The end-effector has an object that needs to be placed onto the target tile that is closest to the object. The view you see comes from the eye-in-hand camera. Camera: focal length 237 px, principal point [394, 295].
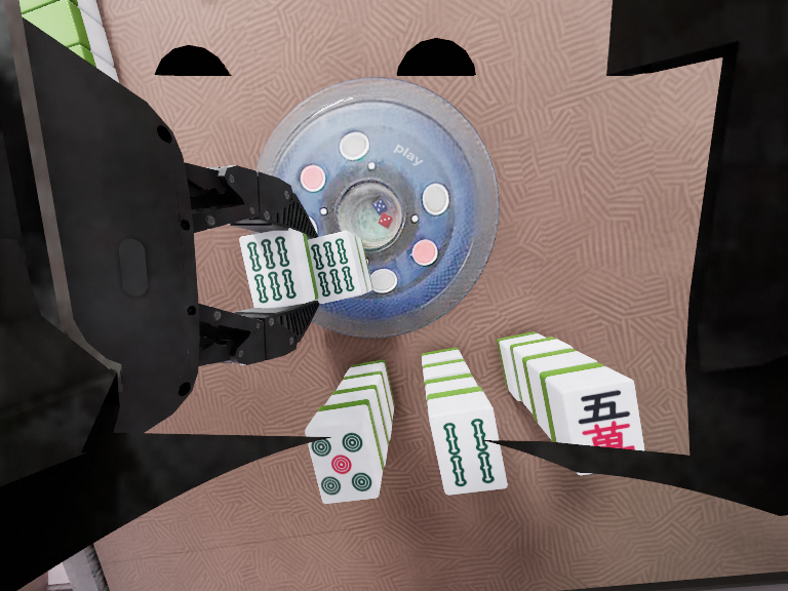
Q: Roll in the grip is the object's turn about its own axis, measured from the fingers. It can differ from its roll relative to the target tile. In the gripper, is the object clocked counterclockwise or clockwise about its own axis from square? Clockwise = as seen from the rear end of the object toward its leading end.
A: Counterclockwise

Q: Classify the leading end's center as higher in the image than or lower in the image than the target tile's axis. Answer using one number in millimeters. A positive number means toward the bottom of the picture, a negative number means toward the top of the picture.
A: 3

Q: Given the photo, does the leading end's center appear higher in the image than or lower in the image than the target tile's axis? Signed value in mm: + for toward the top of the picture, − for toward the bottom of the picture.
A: -3

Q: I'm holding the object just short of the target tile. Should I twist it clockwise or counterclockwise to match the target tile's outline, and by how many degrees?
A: Counterclockwise, 2.7 degrees.

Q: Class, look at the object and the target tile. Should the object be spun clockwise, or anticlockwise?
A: anticlockwise

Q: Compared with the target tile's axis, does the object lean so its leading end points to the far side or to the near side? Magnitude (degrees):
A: 1.3° to the far side

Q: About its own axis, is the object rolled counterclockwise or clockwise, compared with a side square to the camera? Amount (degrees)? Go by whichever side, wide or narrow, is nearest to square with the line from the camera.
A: 10.1° counterclockwise

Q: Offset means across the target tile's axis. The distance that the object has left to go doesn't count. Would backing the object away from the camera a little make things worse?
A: Yes

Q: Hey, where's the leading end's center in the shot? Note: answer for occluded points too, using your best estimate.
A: [290, 270]

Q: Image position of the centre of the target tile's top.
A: [332, 267]

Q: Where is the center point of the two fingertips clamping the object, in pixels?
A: [304, 270]

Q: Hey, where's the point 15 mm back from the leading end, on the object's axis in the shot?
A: [279, 270]

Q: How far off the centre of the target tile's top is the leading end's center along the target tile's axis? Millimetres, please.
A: 3 mm

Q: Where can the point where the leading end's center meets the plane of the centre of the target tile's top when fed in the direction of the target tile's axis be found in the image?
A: [292, 270]

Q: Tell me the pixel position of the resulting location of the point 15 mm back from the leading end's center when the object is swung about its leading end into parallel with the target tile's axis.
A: [279, 270]

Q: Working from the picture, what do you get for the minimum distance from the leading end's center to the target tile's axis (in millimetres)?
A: 32
